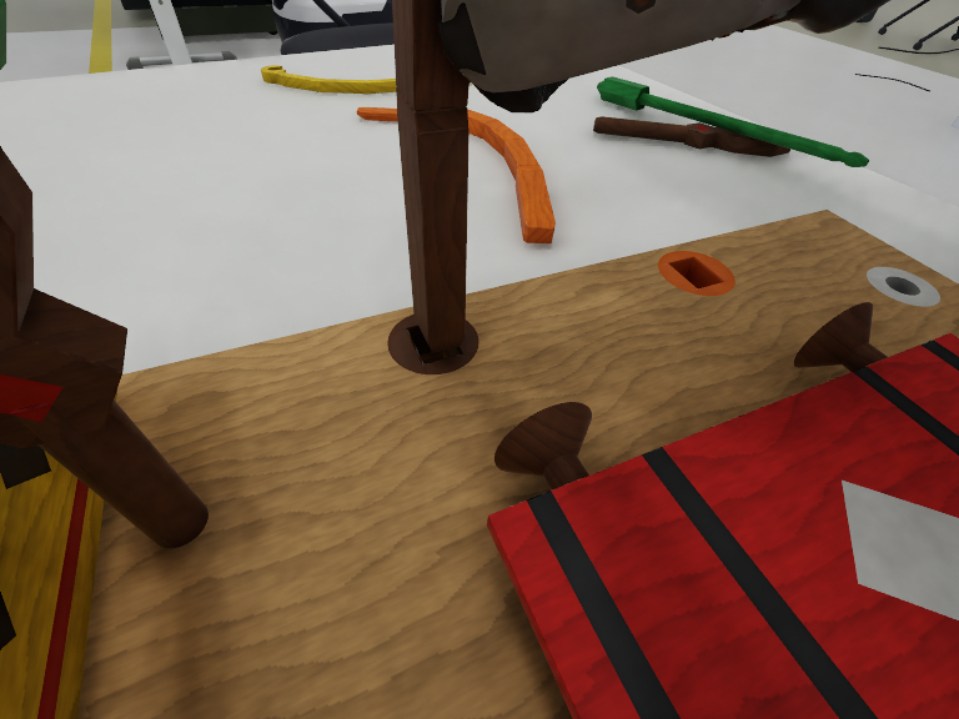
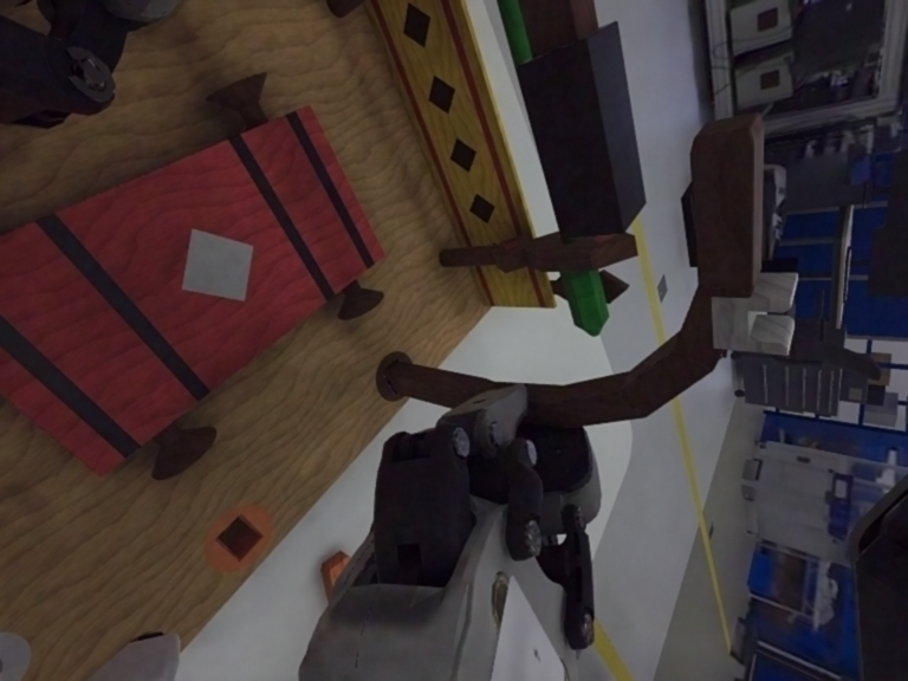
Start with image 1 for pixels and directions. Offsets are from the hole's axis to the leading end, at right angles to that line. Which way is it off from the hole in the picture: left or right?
Right

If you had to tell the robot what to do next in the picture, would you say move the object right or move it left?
I'd say move it left.

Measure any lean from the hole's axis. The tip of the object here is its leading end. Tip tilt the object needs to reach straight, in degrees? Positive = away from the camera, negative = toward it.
+2°
